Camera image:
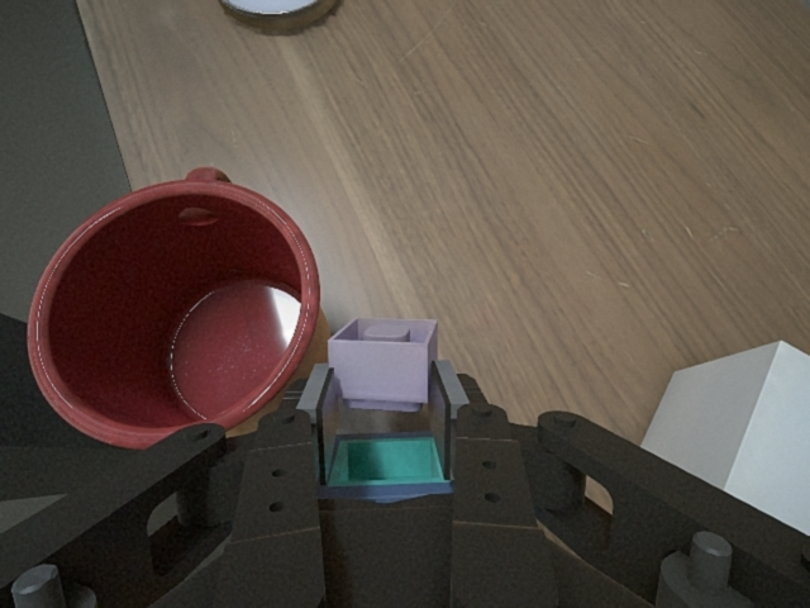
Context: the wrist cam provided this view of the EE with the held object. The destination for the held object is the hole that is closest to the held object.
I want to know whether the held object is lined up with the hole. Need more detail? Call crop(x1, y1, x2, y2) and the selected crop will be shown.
crop(290, 290, 520, 520)
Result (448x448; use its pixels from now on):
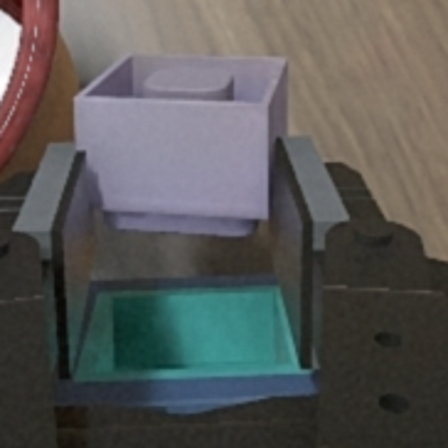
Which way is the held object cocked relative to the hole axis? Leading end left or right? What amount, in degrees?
0 deg
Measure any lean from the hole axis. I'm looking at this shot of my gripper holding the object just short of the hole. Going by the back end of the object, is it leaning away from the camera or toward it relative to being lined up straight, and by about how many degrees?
Toward the camera, 8°
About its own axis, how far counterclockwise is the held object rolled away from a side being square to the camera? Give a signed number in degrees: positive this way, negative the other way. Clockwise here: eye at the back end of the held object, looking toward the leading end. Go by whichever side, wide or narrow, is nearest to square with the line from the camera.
-12
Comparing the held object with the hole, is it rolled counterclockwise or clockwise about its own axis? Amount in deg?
Clockwise, 12 deg
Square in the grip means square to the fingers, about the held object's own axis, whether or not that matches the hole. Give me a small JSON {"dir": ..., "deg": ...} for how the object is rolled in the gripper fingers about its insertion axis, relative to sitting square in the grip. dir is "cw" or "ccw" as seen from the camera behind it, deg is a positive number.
{"dir": "cw", "deg": 13}
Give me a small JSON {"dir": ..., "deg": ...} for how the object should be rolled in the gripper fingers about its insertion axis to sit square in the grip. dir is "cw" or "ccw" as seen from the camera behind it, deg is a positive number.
{"dir": "ccw", "deg": 13}
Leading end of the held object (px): x=192, y=202
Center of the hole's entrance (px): x=193, y=327
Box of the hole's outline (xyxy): [94, 291, 292, 372]
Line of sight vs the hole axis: 67 deg
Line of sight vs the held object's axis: 67 deg
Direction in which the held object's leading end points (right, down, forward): [0.01, 0.98, 0.20]
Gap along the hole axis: 23.3 mm
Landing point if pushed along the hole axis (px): x=195, y=327
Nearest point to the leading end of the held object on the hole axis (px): x=190, y=203
